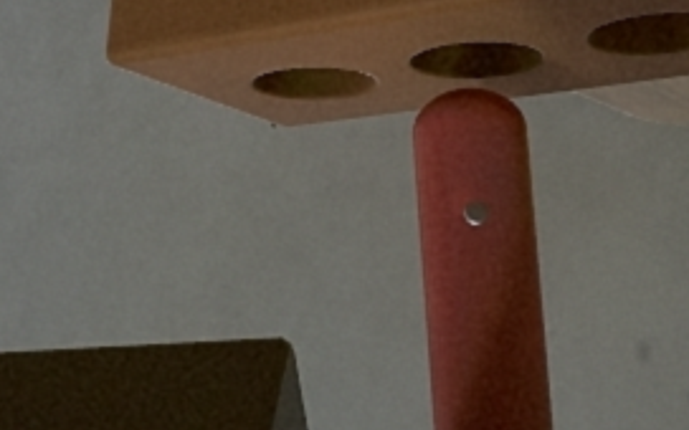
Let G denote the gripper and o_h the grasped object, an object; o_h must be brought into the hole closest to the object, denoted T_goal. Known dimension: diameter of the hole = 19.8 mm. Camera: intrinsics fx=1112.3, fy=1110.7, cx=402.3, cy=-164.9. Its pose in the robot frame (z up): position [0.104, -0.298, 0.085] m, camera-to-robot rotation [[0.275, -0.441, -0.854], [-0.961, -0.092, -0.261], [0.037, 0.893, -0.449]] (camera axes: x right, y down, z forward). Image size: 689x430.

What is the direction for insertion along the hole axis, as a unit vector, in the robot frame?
[0.00, 0.00, -1.00]
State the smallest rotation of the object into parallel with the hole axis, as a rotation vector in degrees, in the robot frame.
[0, -2, 0]
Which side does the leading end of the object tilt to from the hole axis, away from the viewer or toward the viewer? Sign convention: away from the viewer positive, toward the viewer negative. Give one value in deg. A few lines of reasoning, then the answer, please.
If it were straight, the object would be seen about 76° from end-on
It's seen about 75° from end-on
Its tail end leans 76 - 75 = 1° toward the viewer, so its leading end points away from the viewer
Answer: 1
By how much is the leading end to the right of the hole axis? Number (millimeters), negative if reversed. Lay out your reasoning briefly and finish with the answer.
Leading end at (466, 92), hole at (476, 60)
Gap along the axis ≈ 5.1 mm
Pushed straight in, it lands at (464, 58)
Its miss has a component of 11.6 px to the left
Scale that way ≈ 6.64 px/mm
Offset = 11.6 / 6.64 = 1.7 mm
Answer: -1.7
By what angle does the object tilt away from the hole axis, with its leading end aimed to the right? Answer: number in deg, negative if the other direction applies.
-1
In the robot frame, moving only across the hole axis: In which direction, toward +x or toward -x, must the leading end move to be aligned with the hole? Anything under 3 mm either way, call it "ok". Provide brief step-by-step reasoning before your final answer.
Move to the right ≈ 1.7 mm, along [0.34, -0.94, 0.00]
Move away from the viewer ≈ 1.6 mm, along [-0.94, -0.34, 0.00]
x: 1.7 × 0.34 + 1.6 × -0.94 = -0.9 mm
Answer: ok
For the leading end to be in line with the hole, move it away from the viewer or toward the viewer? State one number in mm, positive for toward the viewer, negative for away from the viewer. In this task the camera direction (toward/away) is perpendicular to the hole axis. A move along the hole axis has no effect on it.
-1.6
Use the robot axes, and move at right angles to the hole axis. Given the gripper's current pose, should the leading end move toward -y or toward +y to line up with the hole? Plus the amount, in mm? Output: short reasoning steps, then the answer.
Move to the right ≈ 1.7 mm, along [0.34, -0.94, 0.00]
Move away from the viewer ≈ 1.6 mm, along [-0.94, -0.34, 0.00]
y: 1.7 × -0.94 + 1.6 × -0.34 = -2.1 mm
Answer: -y, 2.1 mm
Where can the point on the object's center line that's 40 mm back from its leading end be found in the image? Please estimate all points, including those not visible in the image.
(490, 393)
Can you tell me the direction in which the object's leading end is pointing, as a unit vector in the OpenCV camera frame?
[-0.05, -0.88, 0.47]
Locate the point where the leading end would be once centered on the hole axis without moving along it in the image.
(478, 94)
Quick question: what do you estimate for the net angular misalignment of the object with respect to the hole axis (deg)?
2 degrees
